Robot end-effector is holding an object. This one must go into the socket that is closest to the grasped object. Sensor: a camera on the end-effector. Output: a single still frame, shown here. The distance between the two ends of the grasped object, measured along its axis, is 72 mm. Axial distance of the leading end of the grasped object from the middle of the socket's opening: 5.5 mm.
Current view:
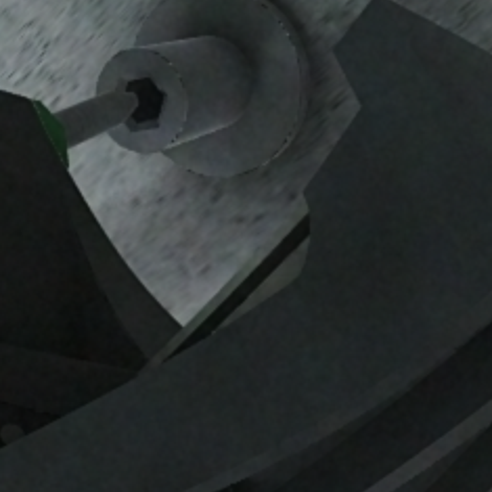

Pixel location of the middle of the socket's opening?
(139, 101)
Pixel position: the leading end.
(132, 100)
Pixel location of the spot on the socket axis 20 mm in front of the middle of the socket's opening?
(85, 115)
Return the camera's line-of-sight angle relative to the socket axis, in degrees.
31°
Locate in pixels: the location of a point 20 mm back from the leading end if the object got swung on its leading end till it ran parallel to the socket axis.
(76, 114)
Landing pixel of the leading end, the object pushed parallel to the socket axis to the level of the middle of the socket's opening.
(146, 96)
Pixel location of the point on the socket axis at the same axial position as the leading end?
(125, 104)
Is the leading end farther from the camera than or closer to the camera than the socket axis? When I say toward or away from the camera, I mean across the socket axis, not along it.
closer
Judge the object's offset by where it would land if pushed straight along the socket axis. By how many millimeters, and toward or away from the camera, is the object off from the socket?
1.9 mm toward the camera.
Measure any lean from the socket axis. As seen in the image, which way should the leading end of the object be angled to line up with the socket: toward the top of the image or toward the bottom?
bottom
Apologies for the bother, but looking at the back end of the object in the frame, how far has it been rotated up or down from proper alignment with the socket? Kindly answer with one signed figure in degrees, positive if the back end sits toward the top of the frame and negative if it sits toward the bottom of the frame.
-5°
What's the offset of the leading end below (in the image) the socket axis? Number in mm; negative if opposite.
-0.6
